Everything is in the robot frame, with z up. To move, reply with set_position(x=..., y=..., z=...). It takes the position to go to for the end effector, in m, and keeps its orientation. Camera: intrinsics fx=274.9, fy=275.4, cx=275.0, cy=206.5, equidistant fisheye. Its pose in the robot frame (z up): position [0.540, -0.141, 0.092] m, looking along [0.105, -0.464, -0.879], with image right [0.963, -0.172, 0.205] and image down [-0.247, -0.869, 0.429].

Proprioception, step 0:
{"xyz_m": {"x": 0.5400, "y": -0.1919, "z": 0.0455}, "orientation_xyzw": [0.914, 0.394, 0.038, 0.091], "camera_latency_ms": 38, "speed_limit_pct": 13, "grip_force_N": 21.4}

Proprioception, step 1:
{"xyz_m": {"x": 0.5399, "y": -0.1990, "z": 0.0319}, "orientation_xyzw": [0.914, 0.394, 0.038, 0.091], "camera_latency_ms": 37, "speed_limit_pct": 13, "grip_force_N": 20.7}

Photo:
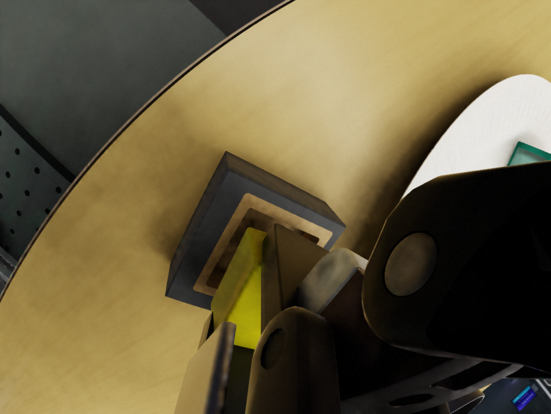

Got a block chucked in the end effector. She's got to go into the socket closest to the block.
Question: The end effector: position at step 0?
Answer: {"x": 0.5400, "y": -0.1919, "z": 0.0455}
